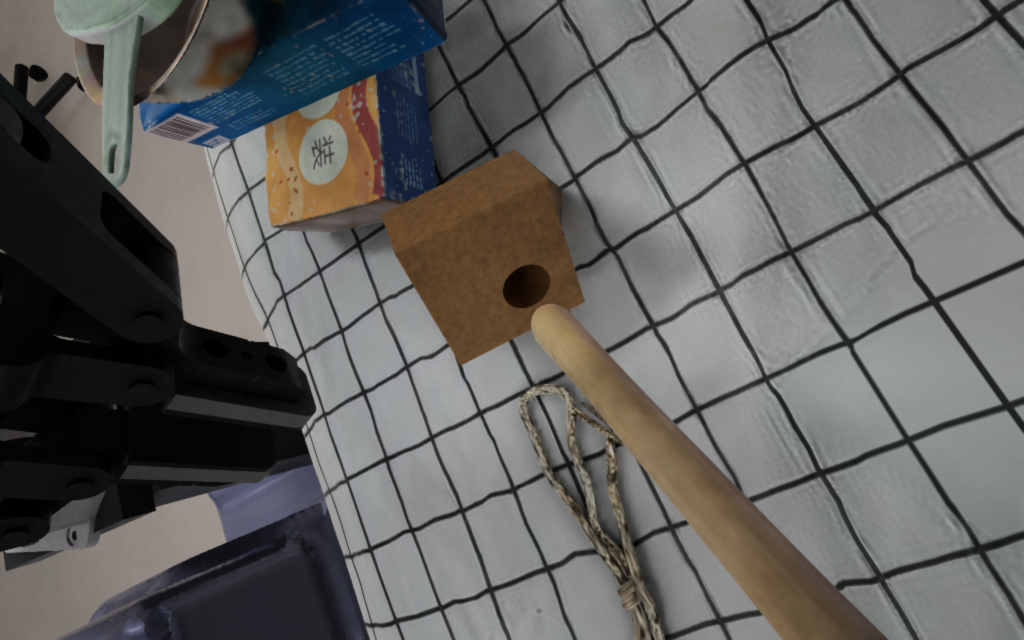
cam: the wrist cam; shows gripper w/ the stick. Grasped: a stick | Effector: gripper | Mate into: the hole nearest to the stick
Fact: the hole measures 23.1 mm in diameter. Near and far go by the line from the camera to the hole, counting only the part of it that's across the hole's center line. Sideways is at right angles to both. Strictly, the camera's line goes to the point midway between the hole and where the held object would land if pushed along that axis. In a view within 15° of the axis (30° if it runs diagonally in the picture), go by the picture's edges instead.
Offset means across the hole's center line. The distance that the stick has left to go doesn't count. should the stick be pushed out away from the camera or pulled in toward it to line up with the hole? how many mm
pushed out away from the camera, 5.7 mm
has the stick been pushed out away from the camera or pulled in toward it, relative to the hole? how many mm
pulled in toward the camera, 5.7 mm
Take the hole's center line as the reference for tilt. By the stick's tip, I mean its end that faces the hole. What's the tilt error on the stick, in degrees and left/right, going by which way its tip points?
5° left
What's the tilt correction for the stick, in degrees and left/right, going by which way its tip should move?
5° right
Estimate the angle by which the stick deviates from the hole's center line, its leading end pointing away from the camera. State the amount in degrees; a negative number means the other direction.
1
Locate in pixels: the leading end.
[544, 317]
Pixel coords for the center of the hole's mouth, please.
[526, 286]
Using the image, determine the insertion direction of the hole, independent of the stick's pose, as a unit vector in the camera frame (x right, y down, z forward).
[-0.33, -0.56, 0.76]
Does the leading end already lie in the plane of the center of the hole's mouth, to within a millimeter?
no
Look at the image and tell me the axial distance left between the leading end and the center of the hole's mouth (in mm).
30.1 mm
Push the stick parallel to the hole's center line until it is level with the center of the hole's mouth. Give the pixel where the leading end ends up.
[519, 280]
